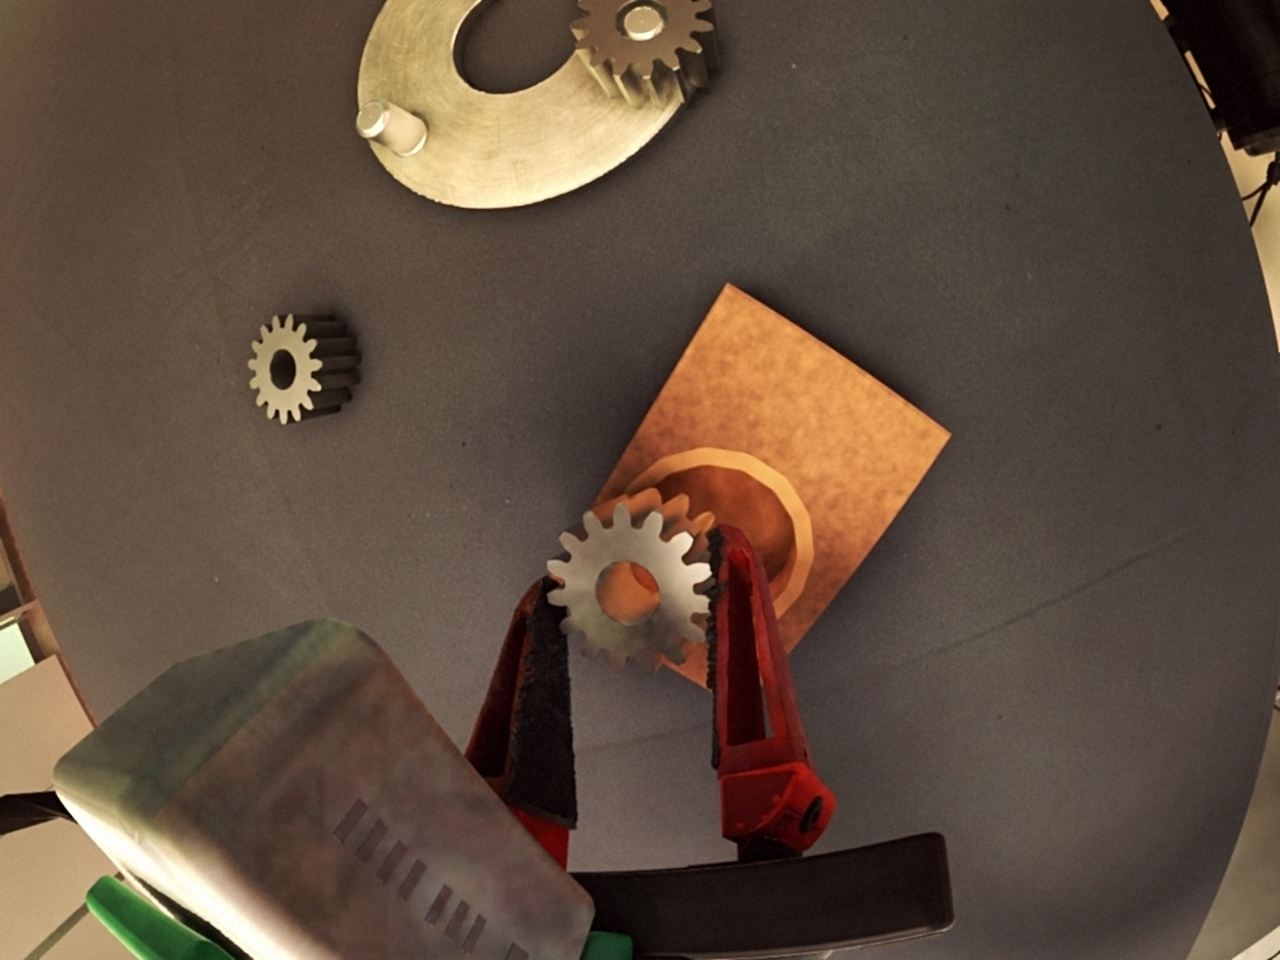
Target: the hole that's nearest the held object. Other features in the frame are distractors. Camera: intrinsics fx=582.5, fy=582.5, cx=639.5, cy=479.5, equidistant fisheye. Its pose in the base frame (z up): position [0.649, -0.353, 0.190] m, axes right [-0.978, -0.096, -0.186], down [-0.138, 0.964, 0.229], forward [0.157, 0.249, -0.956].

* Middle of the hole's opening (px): (710, 550)
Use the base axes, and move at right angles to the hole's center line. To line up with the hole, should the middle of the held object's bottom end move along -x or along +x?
-x
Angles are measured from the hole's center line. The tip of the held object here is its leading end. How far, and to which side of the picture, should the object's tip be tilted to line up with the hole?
8.6° to the left
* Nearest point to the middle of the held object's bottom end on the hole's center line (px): (708, 556)
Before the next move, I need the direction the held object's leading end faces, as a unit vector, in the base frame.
[-0.14, 0.09, -0.99]
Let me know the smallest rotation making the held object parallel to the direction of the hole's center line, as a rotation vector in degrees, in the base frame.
[-5, -8, 0]
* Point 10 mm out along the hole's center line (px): (707, 563)
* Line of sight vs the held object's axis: 22.4 degrees
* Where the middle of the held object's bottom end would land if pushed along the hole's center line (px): (660, 559)
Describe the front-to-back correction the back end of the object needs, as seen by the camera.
Leaning away from the camera
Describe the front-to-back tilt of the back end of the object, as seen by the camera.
Leaning toward the camera
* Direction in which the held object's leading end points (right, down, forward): [0.31, -0.12, 0.94]
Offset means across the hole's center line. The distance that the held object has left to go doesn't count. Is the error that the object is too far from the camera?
Yes
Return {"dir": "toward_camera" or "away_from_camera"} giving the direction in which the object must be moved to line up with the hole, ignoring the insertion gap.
{"dir": "toward_camera"}
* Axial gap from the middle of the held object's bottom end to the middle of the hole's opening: 5 mm
